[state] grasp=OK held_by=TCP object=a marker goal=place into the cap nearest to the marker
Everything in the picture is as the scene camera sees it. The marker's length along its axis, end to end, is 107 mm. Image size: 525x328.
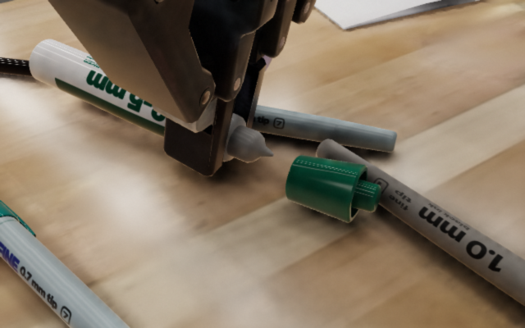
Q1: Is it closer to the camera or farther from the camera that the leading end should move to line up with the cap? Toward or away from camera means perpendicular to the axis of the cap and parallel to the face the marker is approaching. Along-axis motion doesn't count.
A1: closer
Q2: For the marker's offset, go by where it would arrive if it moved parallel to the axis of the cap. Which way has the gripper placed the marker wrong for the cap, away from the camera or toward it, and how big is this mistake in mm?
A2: Away from the camera, 5.8 mm.
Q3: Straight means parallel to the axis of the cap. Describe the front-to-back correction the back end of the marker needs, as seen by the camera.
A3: Leaning away from the camera
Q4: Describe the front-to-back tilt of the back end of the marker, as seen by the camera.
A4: Leaning toward the camera
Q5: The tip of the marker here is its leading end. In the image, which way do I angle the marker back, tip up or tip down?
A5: Tip up
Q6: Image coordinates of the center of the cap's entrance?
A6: (295, 177)
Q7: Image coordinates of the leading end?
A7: (273, 155)
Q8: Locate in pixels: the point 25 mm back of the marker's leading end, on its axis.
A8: (213, 129)
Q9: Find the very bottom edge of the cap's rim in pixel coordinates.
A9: (289, 197)
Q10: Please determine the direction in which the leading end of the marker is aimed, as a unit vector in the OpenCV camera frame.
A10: [0.87, 0.38, -0.31]
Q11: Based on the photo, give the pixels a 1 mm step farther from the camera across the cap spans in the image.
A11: 0.9
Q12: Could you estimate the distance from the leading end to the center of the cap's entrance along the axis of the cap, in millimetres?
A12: 11.8
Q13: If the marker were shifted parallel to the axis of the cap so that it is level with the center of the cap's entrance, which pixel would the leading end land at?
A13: (304, 163)
